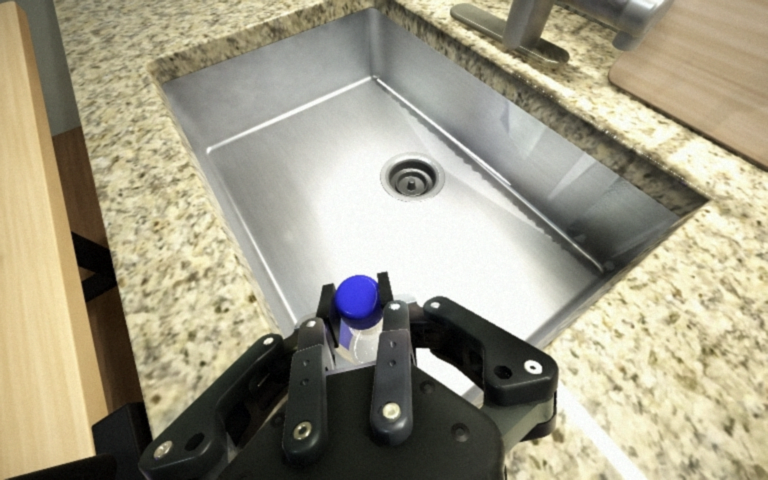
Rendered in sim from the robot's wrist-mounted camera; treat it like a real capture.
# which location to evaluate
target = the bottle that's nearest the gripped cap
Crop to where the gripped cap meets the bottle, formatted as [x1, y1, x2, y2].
[330, 270, 430, 370]
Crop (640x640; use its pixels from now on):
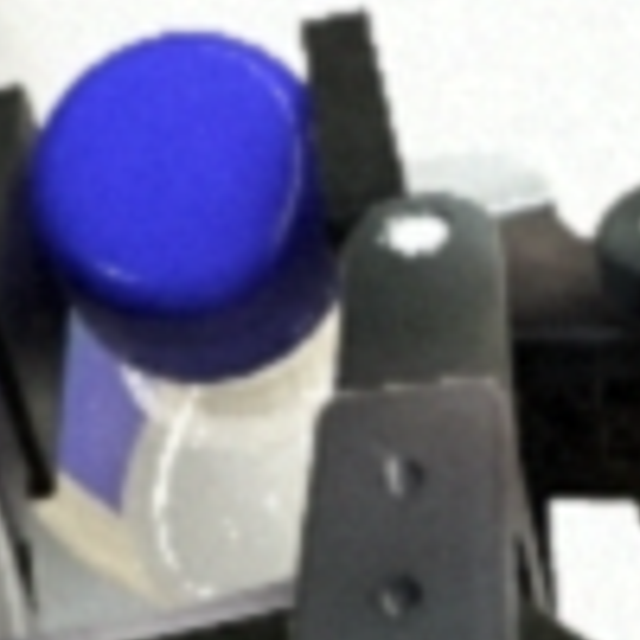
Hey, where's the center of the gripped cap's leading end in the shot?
x=210, y=237
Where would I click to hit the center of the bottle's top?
x=227, y=273
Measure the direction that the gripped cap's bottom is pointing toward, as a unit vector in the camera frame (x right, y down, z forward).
[0.10, 0.58, 0.81]
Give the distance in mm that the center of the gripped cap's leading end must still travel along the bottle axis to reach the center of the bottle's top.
Unclear when looking along the axis: about 14 to 36 mm. A look from the side would help.
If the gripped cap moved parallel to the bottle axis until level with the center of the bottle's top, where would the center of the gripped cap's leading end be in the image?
x=231, y=292
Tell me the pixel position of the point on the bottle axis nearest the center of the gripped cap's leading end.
x=206, y=215
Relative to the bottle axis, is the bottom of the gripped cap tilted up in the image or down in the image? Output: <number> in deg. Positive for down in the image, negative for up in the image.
7.3
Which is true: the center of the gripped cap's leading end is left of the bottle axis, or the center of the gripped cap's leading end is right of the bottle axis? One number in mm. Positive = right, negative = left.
0.5
